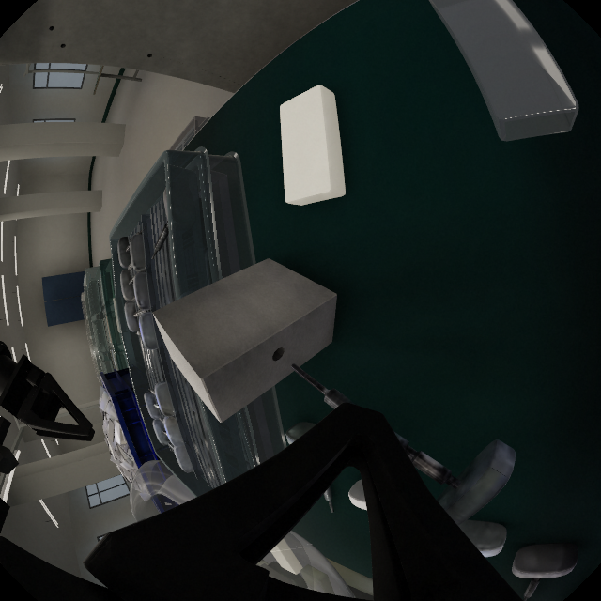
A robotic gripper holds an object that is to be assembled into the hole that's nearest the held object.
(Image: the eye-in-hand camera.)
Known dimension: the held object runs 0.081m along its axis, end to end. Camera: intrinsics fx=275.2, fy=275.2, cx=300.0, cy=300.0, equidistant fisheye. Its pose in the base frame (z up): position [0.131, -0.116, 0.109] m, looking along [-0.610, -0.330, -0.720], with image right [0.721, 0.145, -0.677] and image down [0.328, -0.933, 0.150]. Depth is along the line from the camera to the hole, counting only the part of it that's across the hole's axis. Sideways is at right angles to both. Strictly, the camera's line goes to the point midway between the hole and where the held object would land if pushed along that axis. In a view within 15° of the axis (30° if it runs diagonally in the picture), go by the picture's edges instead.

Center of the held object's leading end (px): (292, 365)
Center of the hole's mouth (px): (278, 354)
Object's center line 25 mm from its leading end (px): (342, 404)
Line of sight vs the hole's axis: 58 deg
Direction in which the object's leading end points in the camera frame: [-0.69, -0.43, 0.58]
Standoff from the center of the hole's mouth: 9.4 mm
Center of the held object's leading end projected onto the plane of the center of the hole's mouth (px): (275, 352)
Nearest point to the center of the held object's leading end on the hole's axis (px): (294, 367)
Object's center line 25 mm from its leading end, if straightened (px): (343, 404)
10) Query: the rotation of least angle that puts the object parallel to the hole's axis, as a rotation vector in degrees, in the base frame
[0, 1, 0]
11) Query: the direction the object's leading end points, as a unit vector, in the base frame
[-0.99, 0.10, -0.01]
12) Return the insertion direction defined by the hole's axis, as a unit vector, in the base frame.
[-0.99, 0.10, 0.00]
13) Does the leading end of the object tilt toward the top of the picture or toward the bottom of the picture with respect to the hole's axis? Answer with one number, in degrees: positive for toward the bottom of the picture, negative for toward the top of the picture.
-1
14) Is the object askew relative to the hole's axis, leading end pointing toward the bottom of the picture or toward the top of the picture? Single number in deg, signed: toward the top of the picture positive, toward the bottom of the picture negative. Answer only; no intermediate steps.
+1
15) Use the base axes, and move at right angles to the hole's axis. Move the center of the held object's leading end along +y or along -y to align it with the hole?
-y
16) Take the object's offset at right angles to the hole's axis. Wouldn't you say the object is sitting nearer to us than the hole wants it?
Yes
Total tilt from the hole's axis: 1 deg
